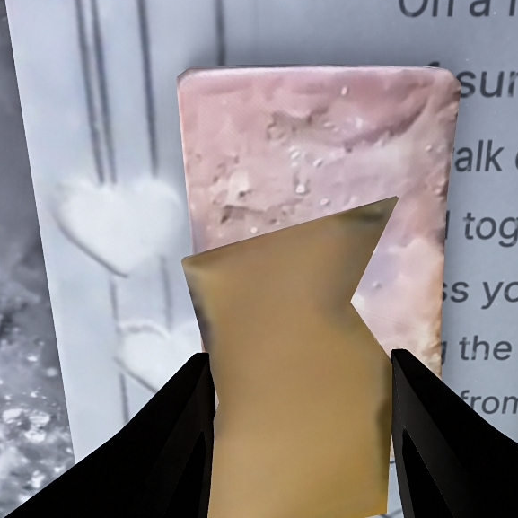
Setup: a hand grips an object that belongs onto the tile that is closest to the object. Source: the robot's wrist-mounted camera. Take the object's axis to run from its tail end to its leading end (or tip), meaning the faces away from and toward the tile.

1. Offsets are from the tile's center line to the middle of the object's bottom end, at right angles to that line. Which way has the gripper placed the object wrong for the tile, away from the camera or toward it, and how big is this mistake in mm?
Toward the camera, 0.9 mm.

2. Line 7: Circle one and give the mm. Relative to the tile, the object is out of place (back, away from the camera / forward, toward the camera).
Forward, toward the camera, 0.9 mm

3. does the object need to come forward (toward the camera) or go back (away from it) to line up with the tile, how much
back, 0.9 mm

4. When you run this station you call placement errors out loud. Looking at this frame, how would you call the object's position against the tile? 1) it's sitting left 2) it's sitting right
1

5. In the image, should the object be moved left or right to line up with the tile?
Right

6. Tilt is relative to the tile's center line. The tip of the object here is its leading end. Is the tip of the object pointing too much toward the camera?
No

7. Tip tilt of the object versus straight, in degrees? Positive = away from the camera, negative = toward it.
+9°
